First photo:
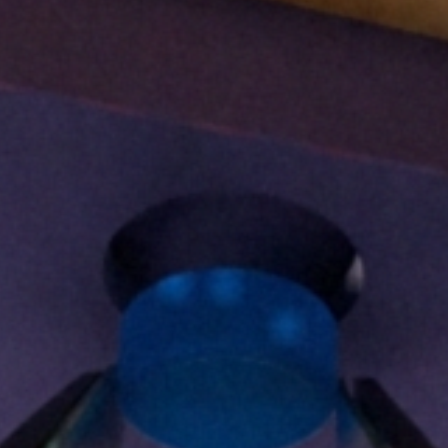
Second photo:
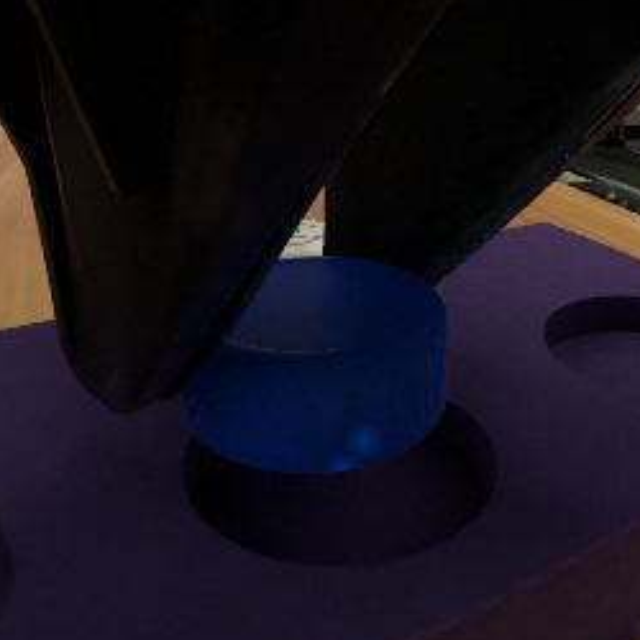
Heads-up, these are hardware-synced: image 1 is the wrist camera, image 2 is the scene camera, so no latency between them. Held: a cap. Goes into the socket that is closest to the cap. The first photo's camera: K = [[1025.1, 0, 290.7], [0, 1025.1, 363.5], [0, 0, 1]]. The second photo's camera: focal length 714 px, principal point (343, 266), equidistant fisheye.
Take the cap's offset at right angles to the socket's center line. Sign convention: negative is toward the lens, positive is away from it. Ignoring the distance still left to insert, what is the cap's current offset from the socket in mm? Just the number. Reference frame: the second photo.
4.0
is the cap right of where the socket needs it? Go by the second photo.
no
